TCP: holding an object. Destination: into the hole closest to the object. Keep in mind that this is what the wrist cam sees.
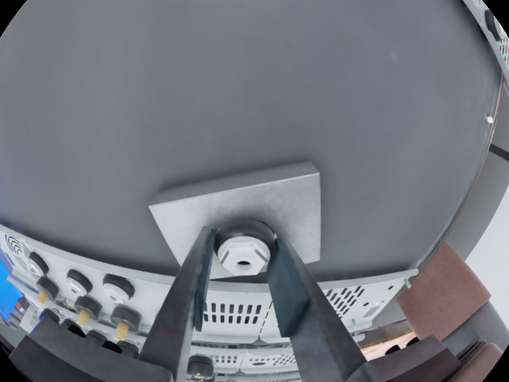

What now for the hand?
Tilt the object's rear end 2° right, pivoting on its leading end. Shift the object 5 mm away from the camera. Then push it straight in.

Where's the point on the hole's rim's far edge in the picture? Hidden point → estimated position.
(246, 265)

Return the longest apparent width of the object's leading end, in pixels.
60 px

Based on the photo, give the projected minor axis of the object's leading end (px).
44 px

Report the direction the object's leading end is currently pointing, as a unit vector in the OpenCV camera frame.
[-0.02, -0.49, 0.87]

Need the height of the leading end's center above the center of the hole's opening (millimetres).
4 mm

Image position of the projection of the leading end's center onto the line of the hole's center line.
(245, 249)

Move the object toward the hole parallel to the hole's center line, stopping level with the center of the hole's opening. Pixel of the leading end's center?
(244, 237)
